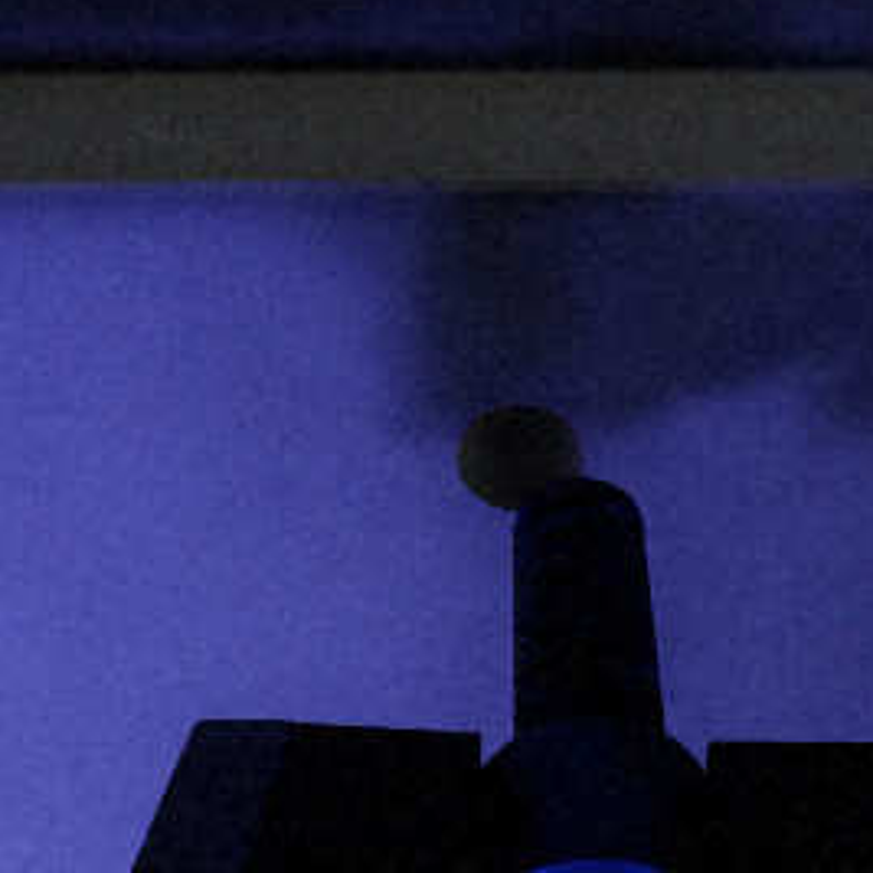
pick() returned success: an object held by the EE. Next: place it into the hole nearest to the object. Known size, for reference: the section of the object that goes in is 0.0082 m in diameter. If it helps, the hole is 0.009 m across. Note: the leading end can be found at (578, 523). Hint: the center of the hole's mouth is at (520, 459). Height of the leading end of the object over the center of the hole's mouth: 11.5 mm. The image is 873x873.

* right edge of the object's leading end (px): (643, 522)
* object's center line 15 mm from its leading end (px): (586, 724)
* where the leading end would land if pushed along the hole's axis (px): (569, 404)
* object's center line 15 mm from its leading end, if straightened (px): (592, 723)
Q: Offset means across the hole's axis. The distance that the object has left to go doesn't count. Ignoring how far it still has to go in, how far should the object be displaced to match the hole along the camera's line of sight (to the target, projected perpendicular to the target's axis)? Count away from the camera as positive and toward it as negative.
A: +4.6 mm
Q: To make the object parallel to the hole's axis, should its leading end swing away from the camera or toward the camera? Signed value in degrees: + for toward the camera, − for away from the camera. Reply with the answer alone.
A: -0.1
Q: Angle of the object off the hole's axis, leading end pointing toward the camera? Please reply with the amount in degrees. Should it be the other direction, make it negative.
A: 0.1
